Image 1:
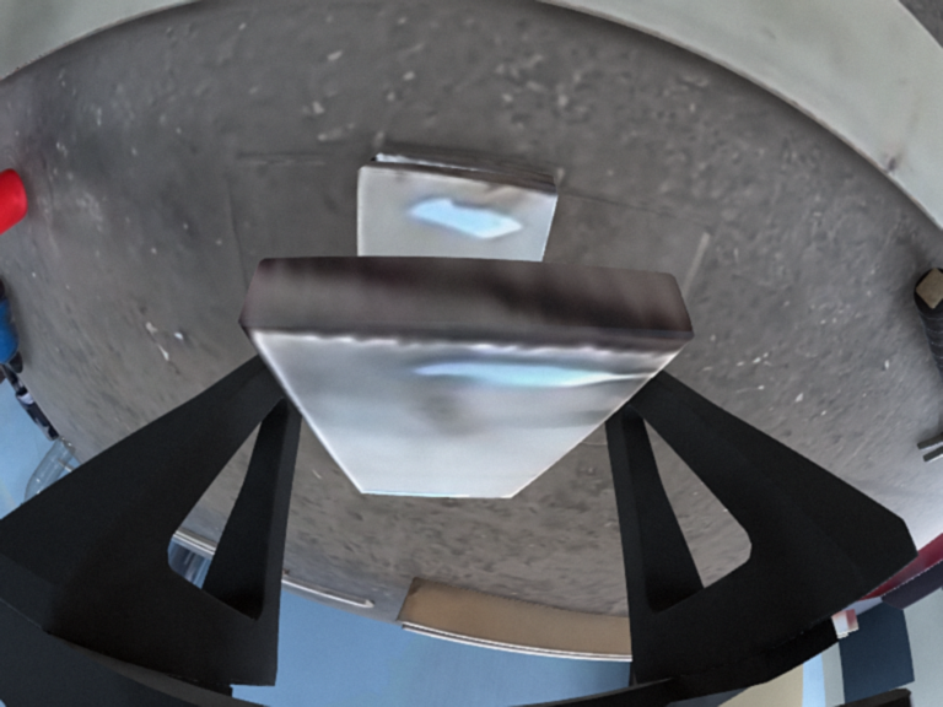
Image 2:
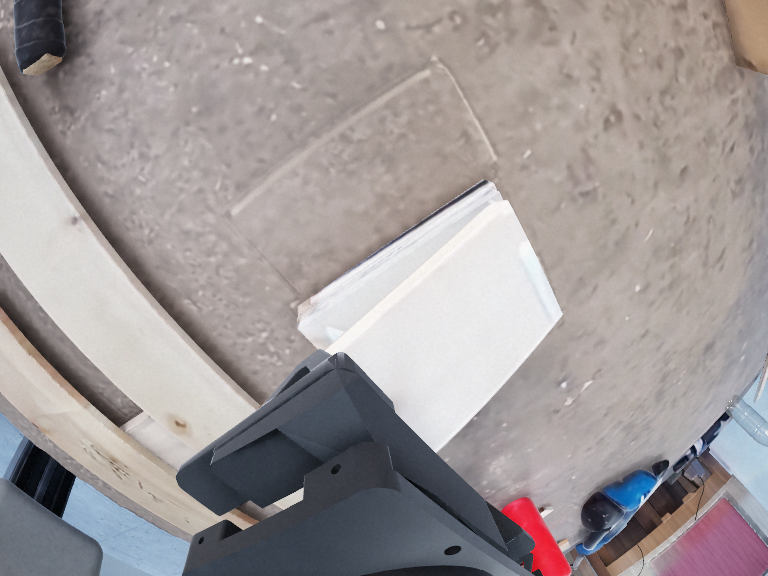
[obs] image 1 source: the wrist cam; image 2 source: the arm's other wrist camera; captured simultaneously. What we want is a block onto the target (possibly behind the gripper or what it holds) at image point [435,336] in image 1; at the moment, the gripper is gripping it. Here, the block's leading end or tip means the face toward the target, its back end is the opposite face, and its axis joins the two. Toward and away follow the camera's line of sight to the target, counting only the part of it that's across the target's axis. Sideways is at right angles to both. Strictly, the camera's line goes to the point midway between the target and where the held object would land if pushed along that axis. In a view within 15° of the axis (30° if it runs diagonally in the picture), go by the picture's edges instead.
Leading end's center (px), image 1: [445, 416]
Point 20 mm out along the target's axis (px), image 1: [425, 364]
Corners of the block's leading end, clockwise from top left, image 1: [254, 244], [674, 273], [511, 470], [361, 466]
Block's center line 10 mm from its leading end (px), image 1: [445, 445]
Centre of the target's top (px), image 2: [429, 303]
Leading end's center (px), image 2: [427, 355]
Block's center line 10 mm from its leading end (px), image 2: [437, 360]
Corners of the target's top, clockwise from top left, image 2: [296, 329], [501, 189], [538, 279], [365, 398]
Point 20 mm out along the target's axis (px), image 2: [440, 318]
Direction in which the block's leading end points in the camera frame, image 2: [-0.37, -0.08, 0.92]
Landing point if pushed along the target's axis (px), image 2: [396, 301]
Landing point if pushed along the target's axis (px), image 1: [472, 313]

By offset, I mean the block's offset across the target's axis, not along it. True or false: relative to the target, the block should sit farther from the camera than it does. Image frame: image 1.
True

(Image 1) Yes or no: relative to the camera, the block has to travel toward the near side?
No

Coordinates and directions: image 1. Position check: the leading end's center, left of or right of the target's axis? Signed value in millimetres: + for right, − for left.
13

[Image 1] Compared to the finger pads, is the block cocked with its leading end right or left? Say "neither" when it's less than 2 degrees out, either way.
neither

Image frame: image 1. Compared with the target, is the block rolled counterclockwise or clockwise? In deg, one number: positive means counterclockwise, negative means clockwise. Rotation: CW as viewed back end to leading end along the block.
-0.6

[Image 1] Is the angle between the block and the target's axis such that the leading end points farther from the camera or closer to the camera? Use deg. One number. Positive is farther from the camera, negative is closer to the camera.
-16.7
